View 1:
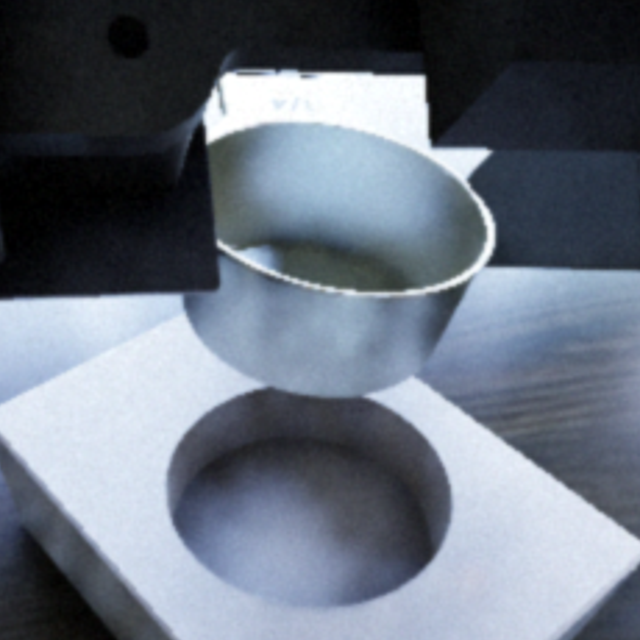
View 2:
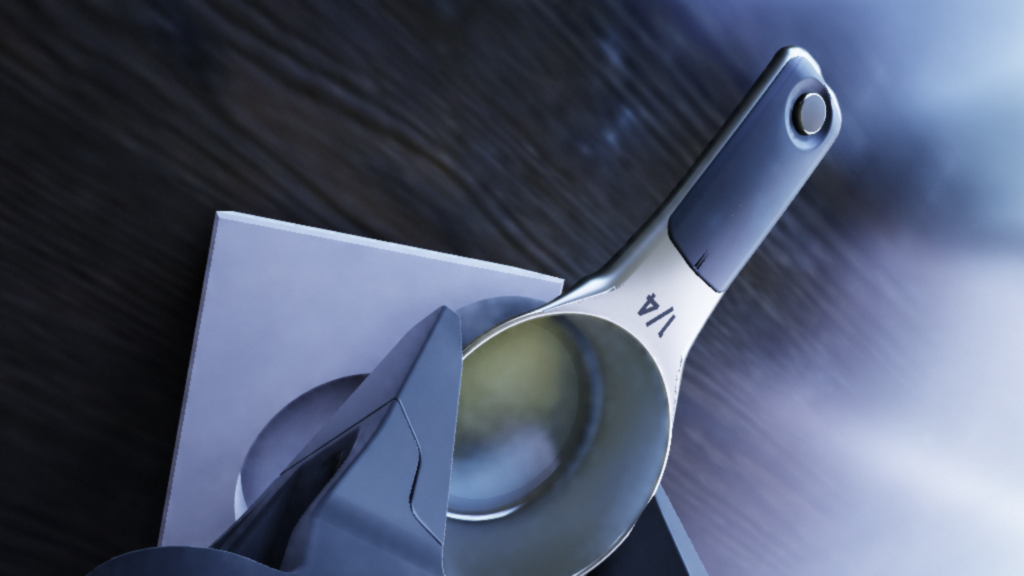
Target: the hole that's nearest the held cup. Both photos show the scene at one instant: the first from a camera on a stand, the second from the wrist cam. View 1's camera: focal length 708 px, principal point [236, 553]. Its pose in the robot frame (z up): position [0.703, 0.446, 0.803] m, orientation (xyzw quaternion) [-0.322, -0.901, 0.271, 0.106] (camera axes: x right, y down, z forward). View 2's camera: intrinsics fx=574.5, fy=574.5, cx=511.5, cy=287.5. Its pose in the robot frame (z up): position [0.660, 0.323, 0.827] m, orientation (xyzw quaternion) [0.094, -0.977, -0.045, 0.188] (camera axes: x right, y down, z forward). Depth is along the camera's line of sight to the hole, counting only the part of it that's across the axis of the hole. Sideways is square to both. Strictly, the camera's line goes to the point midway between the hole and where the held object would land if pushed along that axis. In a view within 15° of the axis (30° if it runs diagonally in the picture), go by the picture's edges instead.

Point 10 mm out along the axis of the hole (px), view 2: [372, 510]
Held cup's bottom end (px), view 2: [496, 409]
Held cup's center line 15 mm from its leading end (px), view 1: [324, 249]
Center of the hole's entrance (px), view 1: [308, 483]
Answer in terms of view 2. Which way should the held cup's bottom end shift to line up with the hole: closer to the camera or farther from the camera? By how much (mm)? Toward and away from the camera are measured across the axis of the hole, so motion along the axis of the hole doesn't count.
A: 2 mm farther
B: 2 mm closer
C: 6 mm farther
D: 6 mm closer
C
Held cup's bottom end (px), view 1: [309, 313]
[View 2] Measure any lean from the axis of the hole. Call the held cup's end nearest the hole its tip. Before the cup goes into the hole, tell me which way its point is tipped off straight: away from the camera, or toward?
Toward
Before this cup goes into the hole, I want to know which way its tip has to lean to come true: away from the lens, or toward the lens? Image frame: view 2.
Away from the lens
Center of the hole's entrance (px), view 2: [367, 490]
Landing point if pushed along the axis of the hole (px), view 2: [478, 392]
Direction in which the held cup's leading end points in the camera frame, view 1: [-0.12, 0.57, 0.81]
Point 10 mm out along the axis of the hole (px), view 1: [313, 450]
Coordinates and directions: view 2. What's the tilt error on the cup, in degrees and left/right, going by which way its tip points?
2.3° left
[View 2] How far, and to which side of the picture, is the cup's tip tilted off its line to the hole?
2.3° to the left
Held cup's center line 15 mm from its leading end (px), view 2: [526, 436]
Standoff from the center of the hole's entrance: 14 mm
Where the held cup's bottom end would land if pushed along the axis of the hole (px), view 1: [303, 364]
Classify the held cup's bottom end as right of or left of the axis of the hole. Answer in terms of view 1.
Left
